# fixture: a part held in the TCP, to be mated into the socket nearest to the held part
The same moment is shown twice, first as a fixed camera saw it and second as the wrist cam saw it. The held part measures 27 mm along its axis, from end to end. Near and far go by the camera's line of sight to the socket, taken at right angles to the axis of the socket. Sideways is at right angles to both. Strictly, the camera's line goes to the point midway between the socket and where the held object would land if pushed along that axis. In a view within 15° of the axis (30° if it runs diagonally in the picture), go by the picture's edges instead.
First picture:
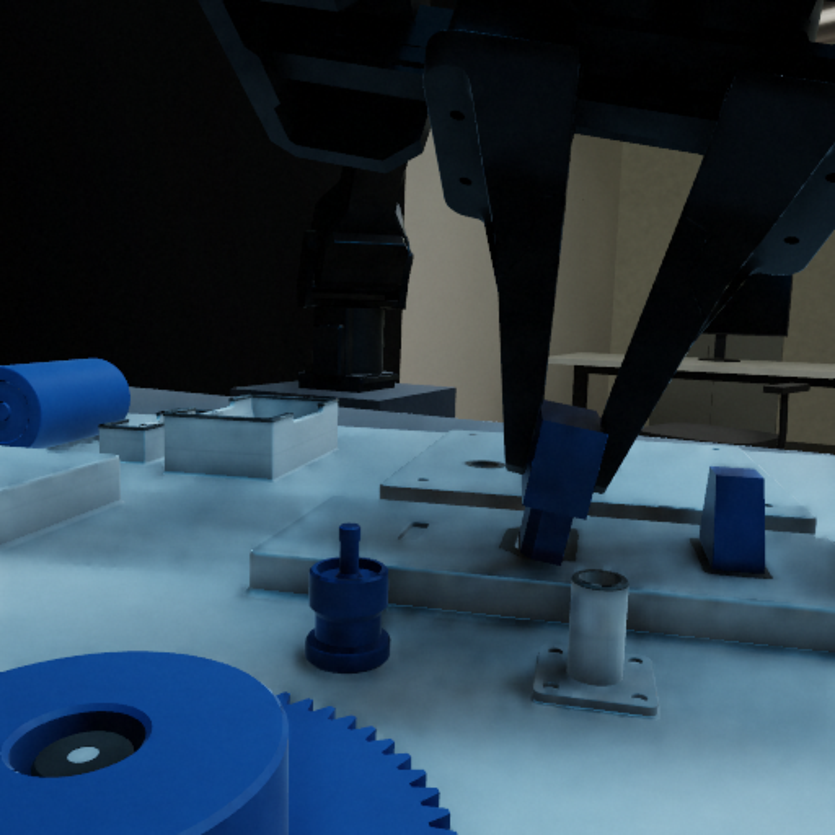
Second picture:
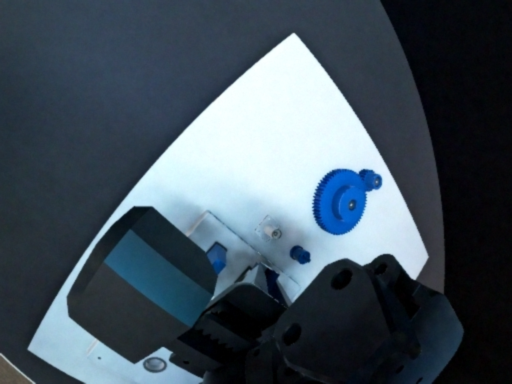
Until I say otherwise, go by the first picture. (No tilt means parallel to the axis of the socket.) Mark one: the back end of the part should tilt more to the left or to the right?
left
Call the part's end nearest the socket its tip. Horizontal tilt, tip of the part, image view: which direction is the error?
Left
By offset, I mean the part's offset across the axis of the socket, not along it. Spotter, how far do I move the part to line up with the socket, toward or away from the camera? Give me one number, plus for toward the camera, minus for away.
-10.2 mm
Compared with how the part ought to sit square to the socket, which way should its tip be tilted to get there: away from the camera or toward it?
Toward it
